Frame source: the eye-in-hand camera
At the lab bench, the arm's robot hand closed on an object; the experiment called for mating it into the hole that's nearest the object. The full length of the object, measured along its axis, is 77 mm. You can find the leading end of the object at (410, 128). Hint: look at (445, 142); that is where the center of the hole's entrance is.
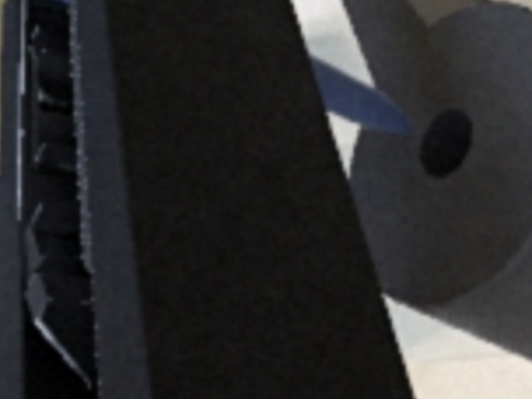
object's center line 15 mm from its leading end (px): (331, 89)
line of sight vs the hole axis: 52.9 degrees
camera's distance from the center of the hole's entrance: 15.0 cm
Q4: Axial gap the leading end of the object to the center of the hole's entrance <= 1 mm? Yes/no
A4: no
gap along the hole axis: 8 mm
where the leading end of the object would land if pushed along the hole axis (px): (449, 148)
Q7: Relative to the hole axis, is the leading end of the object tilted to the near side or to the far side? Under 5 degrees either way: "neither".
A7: neither
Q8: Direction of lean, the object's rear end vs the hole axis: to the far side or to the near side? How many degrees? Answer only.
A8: far side, 1.1 degrees
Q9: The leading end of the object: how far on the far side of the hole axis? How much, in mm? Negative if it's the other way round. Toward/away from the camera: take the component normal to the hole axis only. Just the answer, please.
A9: -2
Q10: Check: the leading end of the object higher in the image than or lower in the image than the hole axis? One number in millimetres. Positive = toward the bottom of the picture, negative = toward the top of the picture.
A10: 1
